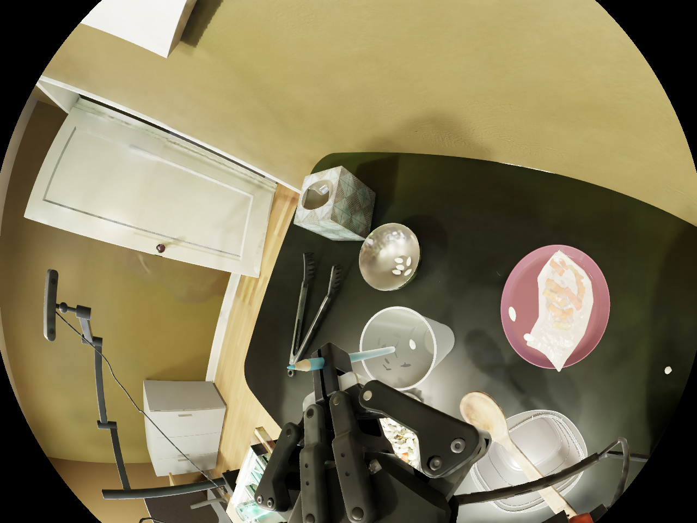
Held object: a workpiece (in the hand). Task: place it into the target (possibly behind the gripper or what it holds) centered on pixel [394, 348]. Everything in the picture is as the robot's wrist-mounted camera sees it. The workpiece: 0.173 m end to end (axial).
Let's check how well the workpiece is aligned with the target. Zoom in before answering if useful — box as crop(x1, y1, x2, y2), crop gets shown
crop(330, 270, 480, 420)
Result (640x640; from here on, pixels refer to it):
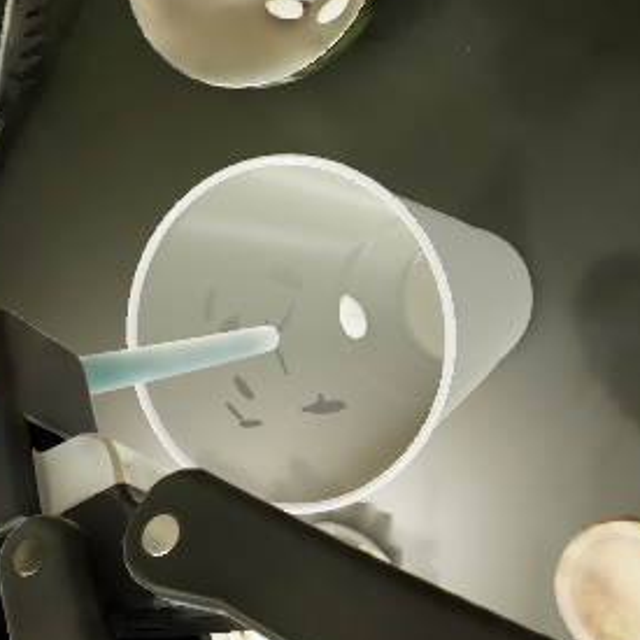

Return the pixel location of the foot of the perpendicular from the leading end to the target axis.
(268, 338)

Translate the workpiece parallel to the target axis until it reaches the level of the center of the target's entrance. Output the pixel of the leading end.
(277, 336)

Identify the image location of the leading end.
(267, 338)

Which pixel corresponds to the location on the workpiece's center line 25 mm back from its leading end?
(236, 345)

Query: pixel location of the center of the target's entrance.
(277, 336)

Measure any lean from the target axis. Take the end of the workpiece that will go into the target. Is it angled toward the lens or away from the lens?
Away from the lens

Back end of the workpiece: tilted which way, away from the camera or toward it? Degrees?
Toward the camera, 10.5°

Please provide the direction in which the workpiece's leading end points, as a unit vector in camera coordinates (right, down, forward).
[0.46, 0.26, 0.85]

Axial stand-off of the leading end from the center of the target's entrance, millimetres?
5.5 mm

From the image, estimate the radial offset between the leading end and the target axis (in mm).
0.1
